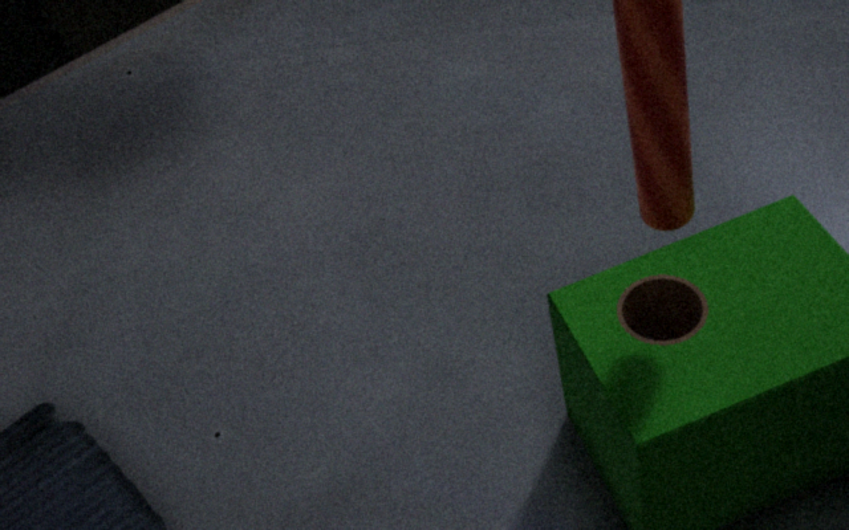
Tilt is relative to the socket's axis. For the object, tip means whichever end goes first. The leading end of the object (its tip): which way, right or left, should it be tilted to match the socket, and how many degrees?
Left, 3°

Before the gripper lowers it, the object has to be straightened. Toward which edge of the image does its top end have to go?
Right

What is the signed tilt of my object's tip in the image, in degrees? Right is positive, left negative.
3°

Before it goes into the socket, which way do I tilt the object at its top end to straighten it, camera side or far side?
Far side

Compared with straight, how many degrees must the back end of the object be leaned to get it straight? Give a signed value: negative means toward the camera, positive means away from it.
+5°

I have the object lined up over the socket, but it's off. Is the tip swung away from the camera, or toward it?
Away from the camera.

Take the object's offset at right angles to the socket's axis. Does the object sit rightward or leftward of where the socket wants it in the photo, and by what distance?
Rightward, 1.3 mm

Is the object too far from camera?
Yes

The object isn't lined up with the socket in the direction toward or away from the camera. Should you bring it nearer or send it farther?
Nearer

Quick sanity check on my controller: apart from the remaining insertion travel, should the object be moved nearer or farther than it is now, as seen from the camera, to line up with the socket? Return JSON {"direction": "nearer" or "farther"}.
{"direction": "nearer"}
